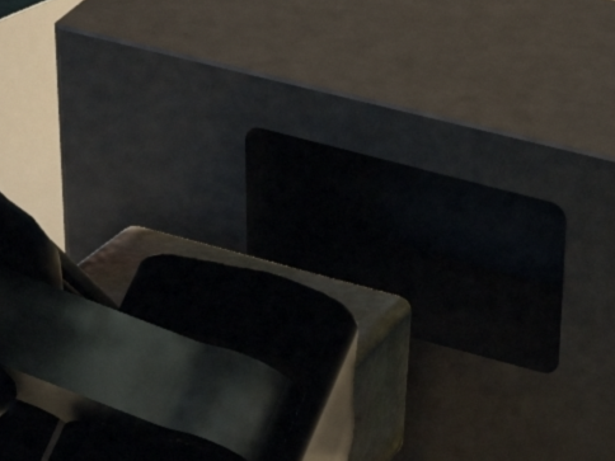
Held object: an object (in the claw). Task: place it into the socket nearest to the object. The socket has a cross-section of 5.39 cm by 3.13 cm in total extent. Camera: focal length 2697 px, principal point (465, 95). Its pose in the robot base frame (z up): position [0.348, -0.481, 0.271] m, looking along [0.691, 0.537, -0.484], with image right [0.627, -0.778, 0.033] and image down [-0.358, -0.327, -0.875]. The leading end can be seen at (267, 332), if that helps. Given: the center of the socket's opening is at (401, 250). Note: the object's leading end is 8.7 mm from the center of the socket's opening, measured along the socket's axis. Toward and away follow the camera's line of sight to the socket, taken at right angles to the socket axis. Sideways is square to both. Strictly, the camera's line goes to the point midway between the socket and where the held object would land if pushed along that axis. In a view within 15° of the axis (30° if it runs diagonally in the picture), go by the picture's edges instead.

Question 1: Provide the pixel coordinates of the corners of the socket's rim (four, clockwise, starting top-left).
(245, 124), (568, 203), (557, 376), (246, 293)
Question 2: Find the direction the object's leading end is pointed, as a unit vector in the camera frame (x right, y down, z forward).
[0.38, -0.33, 0.86]
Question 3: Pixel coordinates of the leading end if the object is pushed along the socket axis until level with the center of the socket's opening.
(292, 305)
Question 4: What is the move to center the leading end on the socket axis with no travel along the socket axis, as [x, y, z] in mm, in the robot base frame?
[5.1, -18.1, 15.6]
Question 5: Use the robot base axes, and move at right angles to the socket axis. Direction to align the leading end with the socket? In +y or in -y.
-y
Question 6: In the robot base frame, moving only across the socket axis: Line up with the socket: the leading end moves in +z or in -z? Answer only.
+z
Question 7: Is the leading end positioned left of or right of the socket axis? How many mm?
left, 7.1 mm
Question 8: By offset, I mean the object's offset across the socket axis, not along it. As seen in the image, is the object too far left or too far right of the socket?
Too far left
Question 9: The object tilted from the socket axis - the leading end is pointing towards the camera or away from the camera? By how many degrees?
away, 5.6 deg
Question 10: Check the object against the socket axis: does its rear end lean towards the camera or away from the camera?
towards
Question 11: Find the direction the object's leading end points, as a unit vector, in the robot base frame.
[0.96, 0.27, -0.11]
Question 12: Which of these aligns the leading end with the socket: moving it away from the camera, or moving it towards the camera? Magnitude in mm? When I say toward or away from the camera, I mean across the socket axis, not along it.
towards, 23.4 mm
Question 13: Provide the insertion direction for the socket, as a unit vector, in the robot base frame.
[0.96, 0.27, 0.00]
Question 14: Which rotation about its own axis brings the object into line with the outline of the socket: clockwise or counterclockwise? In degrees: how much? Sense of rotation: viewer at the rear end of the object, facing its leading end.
clockwise, 0.3 deg
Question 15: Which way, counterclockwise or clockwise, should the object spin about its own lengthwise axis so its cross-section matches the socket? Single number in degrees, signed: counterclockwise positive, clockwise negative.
-0.3
